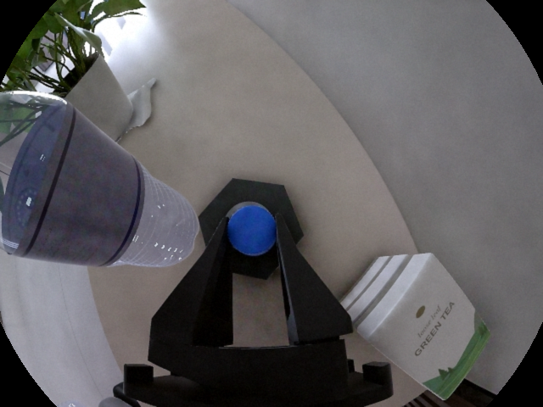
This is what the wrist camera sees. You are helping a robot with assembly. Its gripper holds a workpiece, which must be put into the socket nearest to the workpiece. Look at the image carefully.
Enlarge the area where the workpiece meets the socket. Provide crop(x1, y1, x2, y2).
crop(200, 190, 300, 290)
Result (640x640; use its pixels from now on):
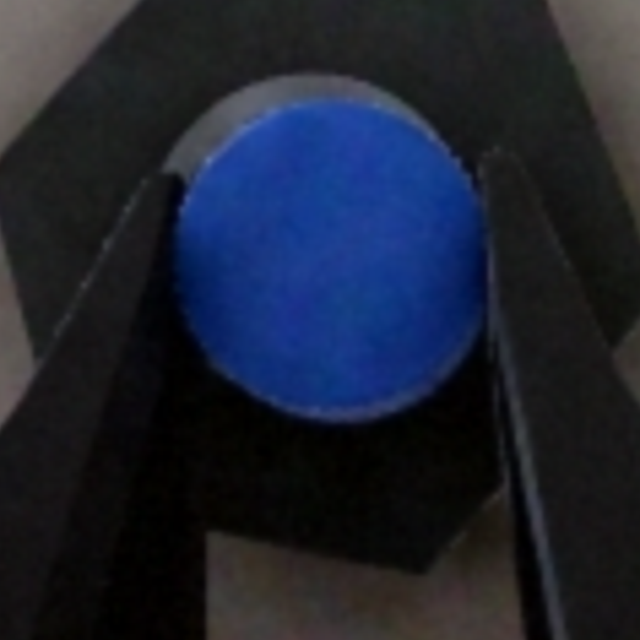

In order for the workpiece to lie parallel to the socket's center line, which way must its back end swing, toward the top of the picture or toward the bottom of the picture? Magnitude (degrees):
down, 1 degree

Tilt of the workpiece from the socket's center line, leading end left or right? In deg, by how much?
left, 3 degrees

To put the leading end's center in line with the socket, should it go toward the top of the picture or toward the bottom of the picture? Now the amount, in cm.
up, 0.71 cm

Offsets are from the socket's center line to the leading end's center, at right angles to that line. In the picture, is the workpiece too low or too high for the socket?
It's too low in the picture.
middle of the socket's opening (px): [304, 232]
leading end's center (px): [341, 271]
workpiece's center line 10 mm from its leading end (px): [330, 254]
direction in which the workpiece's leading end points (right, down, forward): [0.01, 0.29, 0.96]

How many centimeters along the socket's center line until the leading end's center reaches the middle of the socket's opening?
Can't tell exactly from nearly end-on: probably 1.20 to 2.80 cm. A look from the side would settle it.
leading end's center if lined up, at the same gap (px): [271, 201]
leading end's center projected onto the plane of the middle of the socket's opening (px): [365, 293]
